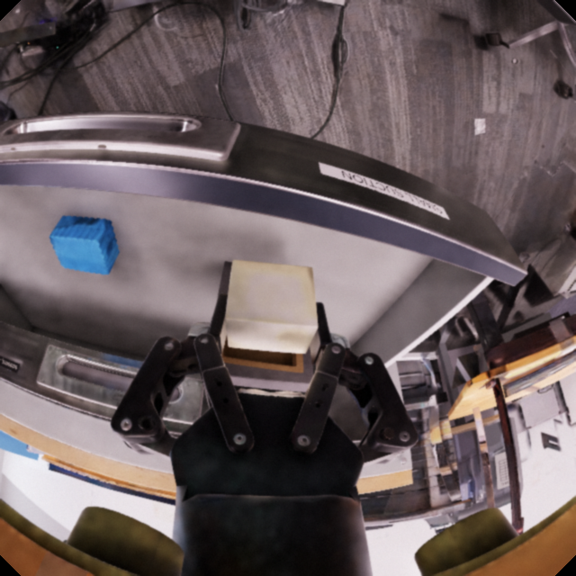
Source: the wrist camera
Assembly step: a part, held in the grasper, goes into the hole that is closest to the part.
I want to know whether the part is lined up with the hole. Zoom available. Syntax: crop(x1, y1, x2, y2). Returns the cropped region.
crop(190, 270, 320, 400)
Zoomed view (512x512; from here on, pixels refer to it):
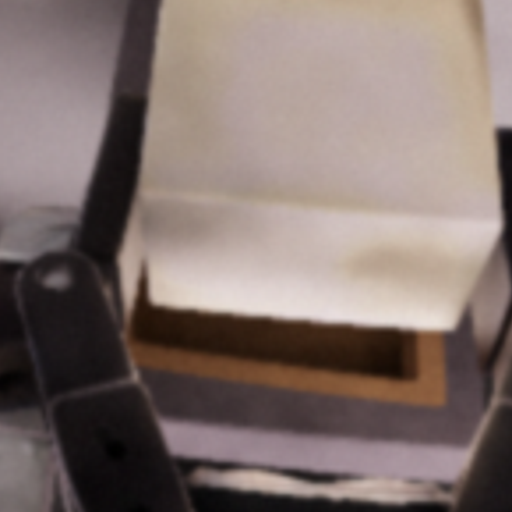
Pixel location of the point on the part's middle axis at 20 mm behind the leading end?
[316, 150]
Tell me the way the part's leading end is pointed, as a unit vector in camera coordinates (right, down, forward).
[-0.15, 0.58, 0.80]
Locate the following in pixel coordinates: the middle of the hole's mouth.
[281, 253]
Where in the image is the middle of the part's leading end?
[305, 207]
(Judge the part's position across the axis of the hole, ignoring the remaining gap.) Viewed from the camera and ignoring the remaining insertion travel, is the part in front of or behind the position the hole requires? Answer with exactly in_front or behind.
in_front
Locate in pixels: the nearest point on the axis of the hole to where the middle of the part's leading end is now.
[304, 195]
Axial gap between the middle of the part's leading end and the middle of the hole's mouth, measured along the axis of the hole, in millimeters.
23.1 mm
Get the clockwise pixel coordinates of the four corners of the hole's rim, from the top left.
[156, 131], [414, 172], [418, 381], [126, 345]
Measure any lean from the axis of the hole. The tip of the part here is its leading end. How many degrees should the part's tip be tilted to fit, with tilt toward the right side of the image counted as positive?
-6°
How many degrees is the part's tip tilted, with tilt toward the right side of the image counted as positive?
6°
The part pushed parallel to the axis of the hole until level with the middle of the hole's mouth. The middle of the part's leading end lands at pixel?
[282, 265]
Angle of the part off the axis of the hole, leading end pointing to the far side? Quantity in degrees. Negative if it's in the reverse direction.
5
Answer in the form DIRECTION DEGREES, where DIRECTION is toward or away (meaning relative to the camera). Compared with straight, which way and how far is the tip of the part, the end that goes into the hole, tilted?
away 5
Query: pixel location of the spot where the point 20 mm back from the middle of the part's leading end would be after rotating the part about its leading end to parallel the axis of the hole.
[330, 147]
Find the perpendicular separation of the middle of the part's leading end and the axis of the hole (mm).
2.5 mm
